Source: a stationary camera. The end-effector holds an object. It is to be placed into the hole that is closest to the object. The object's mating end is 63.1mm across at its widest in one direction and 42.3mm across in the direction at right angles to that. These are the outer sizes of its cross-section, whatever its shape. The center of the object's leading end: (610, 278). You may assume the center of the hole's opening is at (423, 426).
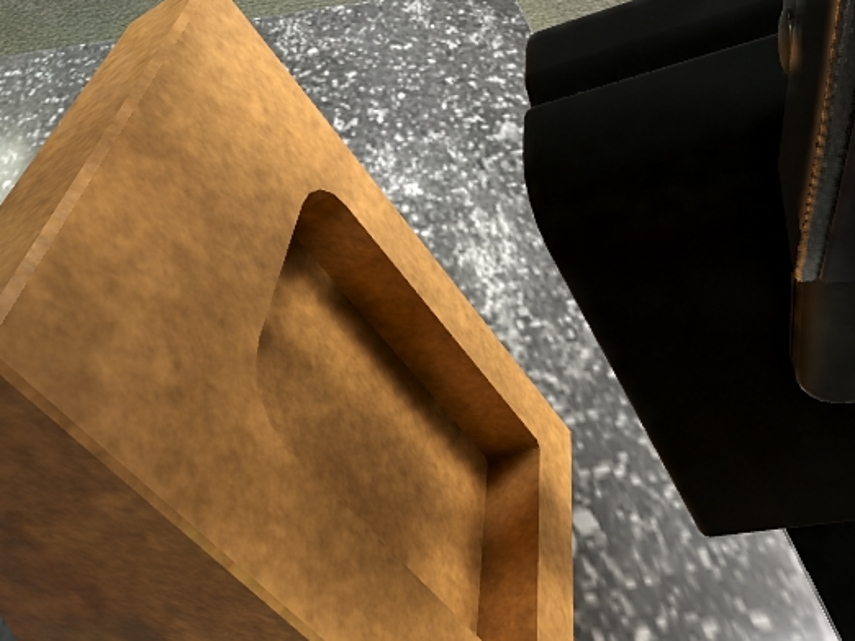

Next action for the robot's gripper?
Tilt the object's back end 5° toward the top of the picture and 4° nearer to the camera, pivoting on its leading end. Shift the object 10 mm toward the bottom of the picture and 11 mm nearer to the camera. Then guide it straight in.
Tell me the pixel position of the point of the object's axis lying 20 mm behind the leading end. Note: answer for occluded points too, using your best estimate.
(762, 234)
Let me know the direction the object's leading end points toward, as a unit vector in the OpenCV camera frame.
[-0.87, 0.29, 0.40]
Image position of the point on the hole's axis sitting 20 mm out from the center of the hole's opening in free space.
(554, 381)
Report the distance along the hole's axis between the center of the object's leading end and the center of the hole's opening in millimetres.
29 mm
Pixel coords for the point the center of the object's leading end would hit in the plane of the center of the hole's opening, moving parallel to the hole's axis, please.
(432, 347)
